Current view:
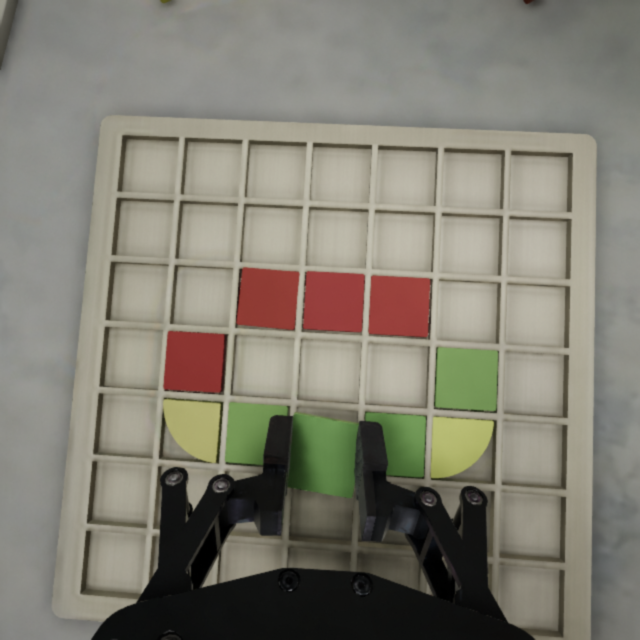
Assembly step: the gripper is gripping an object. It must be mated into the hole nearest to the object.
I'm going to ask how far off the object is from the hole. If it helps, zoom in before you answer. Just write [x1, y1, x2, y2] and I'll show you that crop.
[260, 360, 410, 510]
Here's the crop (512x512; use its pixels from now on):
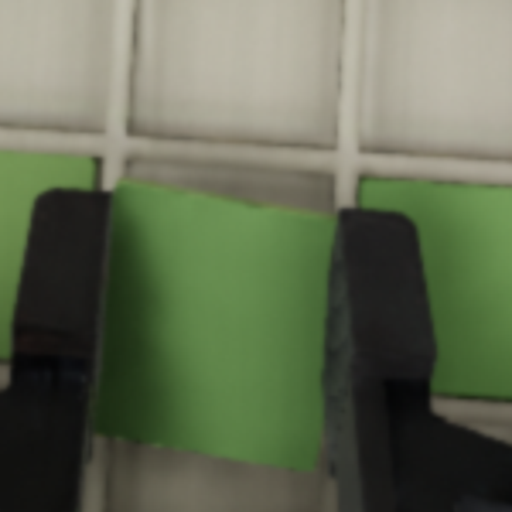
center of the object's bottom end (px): (213,317)
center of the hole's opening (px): (224,273)
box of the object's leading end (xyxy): [71, 175, 352, 461]
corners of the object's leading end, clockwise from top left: (116,175), (352,217), (311,461), (71,418)
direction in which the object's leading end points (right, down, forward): [-0.03, 0.07, 1.00]
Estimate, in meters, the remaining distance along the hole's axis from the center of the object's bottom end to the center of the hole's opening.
Unclear from nearly end-on: about 0.0200 to 0.0380 m. A side view would help.
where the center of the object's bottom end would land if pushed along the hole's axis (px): (219,260)
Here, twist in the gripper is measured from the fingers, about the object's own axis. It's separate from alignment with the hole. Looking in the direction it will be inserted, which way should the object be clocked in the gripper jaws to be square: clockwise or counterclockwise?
Counterclockwise
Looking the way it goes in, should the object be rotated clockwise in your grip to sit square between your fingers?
No
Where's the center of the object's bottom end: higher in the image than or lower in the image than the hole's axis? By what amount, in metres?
higher, 0.0015 m
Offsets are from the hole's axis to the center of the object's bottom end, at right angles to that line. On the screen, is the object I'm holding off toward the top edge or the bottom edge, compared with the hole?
top
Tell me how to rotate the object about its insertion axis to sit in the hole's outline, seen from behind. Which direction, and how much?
Counterclockwise, 7 degrees
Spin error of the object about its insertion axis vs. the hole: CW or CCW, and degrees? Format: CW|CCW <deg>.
CW 7
